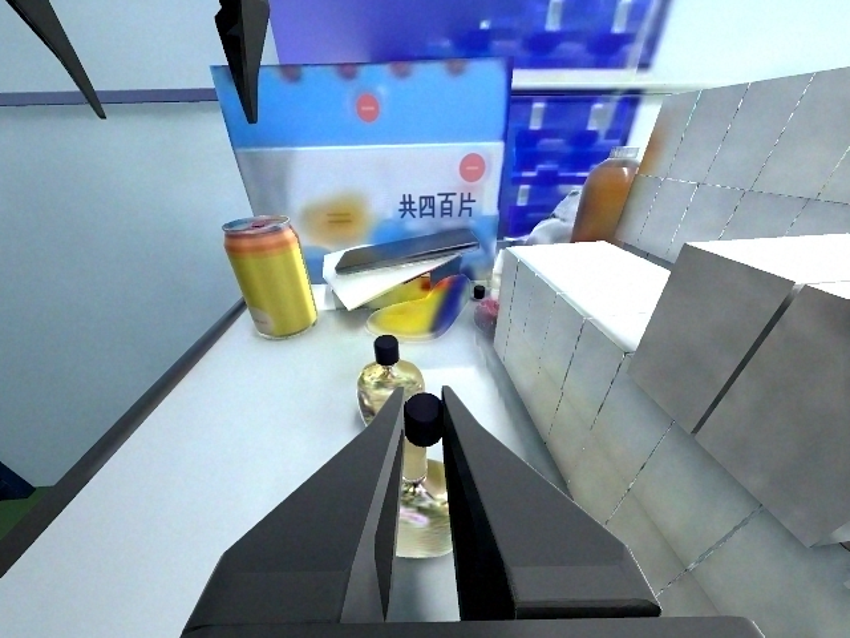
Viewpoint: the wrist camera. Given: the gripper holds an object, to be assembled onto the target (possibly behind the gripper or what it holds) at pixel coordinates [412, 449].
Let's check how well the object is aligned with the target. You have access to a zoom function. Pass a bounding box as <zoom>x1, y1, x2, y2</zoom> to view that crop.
<zoom>340, 350, 480, 490</zoom>
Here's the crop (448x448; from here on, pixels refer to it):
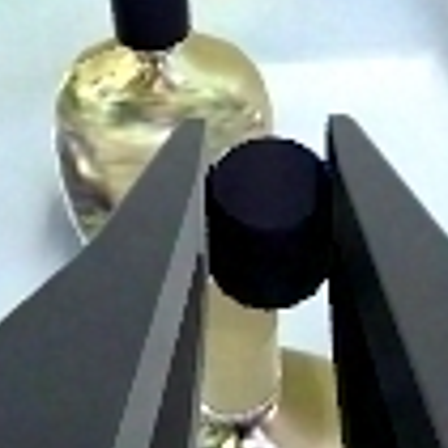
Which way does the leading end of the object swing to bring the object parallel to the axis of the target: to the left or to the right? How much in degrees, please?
Right, 1°
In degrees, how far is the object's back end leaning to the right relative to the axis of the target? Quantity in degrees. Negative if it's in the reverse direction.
1
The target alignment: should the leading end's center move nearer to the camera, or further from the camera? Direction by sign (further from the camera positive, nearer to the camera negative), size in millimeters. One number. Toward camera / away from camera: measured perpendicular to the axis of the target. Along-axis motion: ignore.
-1.6
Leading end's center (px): [269, 257]
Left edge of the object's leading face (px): [206, 261]
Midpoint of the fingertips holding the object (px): [267, 153]
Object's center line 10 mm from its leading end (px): [269, 202]
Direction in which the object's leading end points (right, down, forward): [0.00, 0.84, 0.55]
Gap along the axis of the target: 8.8 mm
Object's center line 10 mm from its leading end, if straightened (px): [267, 201]
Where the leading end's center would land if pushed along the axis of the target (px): [271, 302]
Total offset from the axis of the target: 5.3 mm
